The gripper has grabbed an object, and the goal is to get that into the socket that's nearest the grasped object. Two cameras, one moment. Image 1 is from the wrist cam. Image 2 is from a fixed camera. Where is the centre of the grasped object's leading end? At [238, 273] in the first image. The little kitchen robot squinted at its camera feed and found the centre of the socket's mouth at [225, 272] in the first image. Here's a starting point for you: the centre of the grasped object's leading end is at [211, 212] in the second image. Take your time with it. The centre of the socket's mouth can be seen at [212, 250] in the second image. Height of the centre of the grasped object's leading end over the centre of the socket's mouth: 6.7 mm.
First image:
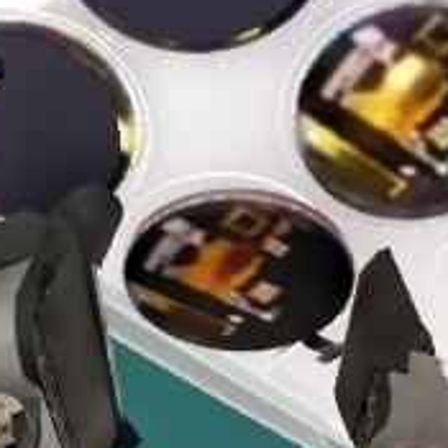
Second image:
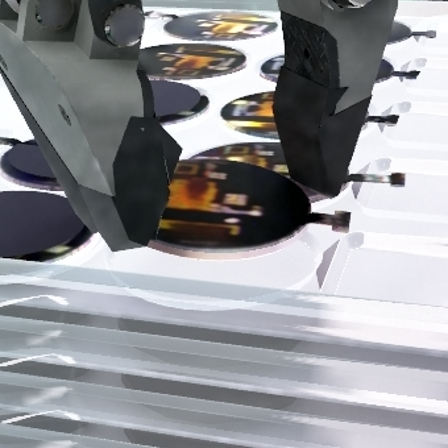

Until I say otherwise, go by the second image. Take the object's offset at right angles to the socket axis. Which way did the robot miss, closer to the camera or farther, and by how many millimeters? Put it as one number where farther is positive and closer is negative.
+6.7 mm
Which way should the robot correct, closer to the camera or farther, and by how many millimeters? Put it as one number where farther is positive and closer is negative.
-6.7 mm
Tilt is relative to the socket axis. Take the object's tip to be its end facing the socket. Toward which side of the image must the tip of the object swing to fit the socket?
Right
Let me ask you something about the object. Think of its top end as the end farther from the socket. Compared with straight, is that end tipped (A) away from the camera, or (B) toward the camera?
B
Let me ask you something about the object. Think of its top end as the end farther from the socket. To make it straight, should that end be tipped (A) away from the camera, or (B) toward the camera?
A
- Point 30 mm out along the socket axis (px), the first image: [216, 384]
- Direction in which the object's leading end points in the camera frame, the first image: [0.05, -0.74, 0.66]
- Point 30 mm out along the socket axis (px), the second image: [210, 125]
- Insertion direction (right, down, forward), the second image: [0.04, 0.90, 0.44]
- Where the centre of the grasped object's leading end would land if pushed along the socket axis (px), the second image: [212, 238]
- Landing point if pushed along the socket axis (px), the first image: [240, 251]
